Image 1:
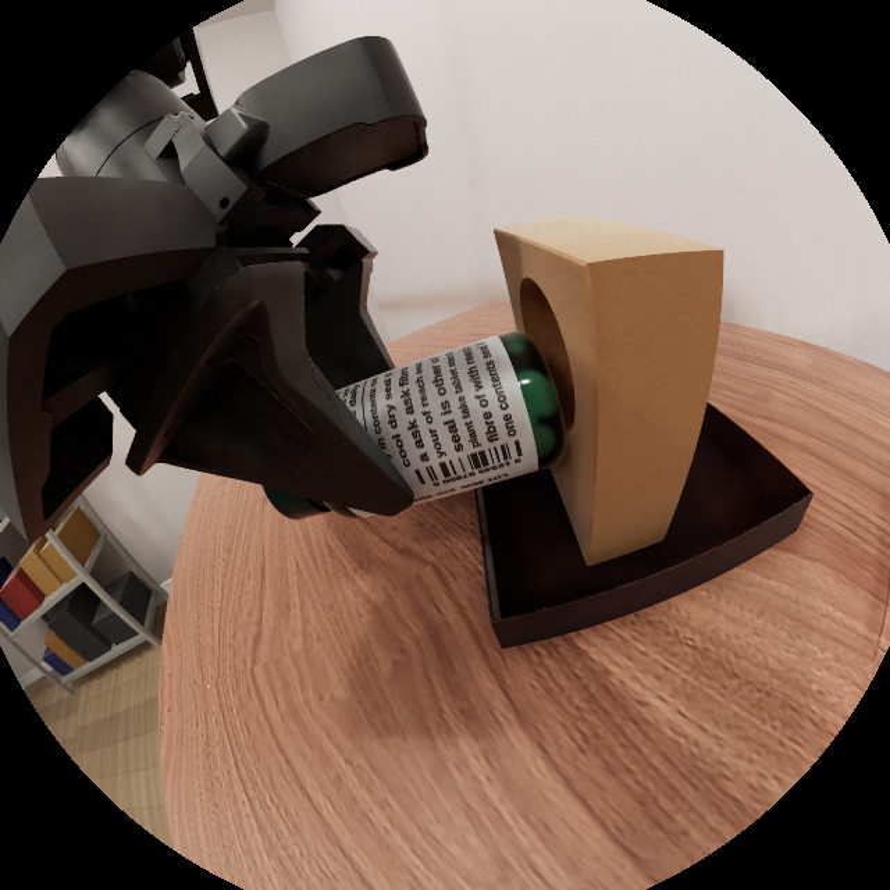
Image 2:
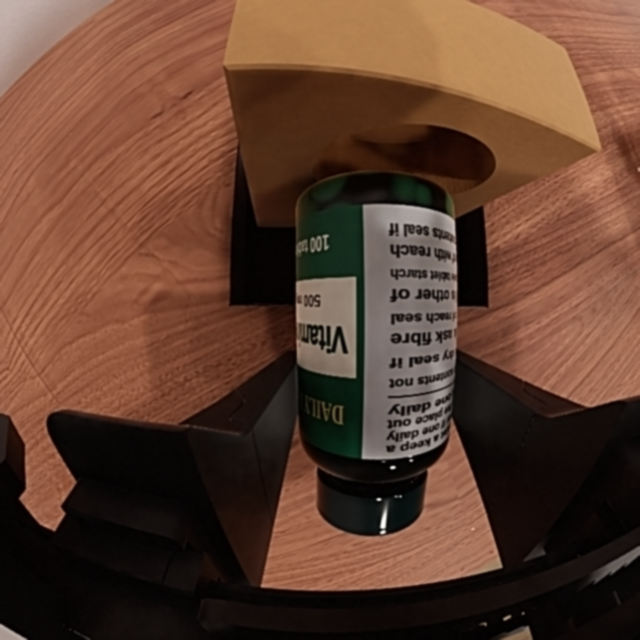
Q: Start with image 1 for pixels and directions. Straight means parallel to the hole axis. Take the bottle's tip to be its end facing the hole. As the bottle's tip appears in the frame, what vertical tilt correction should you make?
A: Tip tilted down
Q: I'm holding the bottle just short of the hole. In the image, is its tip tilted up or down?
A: Up
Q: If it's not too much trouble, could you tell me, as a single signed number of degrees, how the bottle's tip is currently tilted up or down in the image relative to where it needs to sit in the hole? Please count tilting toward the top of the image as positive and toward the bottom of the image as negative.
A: +2°
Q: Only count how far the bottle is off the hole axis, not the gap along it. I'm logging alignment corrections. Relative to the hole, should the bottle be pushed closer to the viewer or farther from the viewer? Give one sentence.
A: It should be pushed closer to the viewer.
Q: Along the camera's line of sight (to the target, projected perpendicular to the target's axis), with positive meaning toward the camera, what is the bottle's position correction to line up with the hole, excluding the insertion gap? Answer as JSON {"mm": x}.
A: {"mm": 12}
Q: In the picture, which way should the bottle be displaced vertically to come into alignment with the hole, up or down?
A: Up
